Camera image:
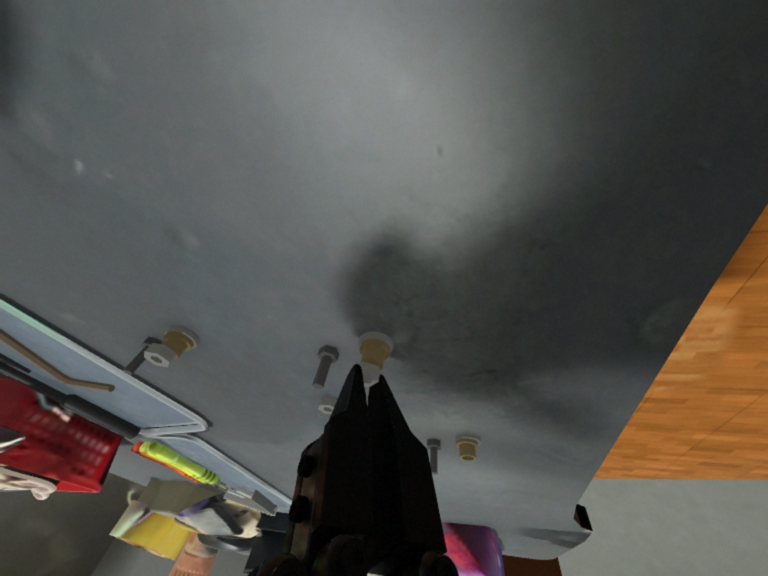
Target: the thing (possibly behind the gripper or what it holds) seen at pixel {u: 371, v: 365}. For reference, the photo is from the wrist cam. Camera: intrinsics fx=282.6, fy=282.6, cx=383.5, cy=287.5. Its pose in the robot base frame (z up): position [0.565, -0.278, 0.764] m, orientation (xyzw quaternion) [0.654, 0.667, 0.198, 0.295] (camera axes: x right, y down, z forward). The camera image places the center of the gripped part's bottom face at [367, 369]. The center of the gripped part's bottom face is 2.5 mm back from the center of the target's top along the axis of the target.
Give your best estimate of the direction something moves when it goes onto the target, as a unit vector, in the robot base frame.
[0.00, 0.00, -1.00]
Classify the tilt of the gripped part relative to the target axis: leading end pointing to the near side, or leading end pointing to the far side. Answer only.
Near side
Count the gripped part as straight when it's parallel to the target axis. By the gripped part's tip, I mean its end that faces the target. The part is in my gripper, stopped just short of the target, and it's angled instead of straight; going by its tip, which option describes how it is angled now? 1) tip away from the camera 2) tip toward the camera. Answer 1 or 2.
2
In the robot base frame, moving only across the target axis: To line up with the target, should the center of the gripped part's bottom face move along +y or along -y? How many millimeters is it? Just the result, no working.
1.5 mm +y
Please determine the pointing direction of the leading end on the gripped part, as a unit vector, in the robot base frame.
[-0.10, 0.01, -1.00]
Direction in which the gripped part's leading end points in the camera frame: [0.14, -0.72, 0.68]
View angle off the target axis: 57°
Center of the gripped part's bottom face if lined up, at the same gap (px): [370, 370]
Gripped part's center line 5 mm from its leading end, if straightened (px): [365, 379]
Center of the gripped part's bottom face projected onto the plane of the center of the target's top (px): [368, 364]
